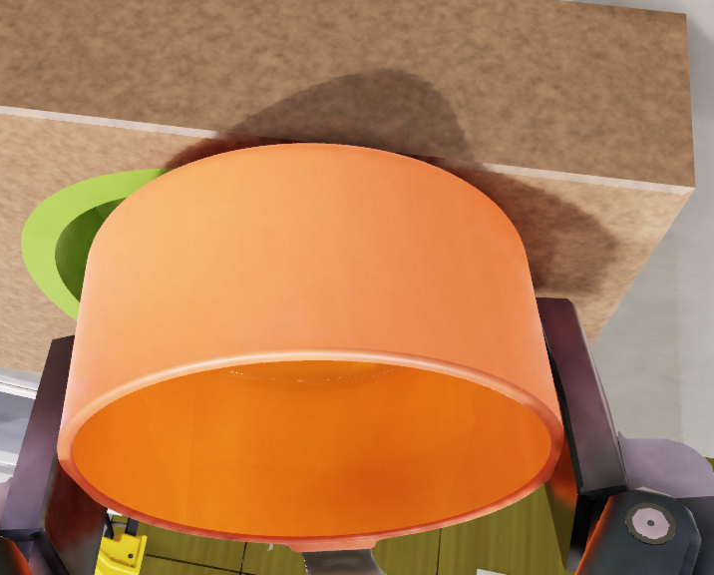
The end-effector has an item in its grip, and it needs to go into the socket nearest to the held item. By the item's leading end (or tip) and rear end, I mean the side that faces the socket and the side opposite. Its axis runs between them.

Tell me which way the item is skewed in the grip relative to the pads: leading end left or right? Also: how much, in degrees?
Right, 1°

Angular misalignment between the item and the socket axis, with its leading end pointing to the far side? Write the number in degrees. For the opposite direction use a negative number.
6

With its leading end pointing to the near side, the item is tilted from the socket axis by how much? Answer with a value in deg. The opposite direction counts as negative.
-6

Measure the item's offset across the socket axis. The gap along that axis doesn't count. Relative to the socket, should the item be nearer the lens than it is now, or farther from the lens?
Farther

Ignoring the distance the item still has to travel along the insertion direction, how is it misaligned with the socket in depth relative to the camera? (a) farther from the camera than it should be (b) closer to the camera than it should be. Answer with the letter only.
b

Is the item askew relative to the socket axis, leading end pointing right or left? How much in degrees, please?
Left, 8°

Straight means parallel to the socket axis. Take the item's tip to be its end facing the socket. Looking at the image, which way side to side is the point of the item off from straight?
Left

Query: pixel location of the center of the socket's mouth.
(251,303)

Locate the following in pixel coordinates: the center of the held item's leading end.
(309,275)

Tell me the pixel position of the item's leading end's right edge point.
(513,287)

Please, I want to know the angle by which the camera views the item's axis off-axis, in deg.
58°

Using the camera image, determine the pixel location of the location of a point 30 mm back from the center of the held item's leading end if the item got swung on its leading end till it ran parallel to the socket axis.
(280,450)

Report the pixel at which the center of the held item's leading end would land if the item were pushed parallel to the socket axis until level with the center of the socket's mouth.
(315,243)
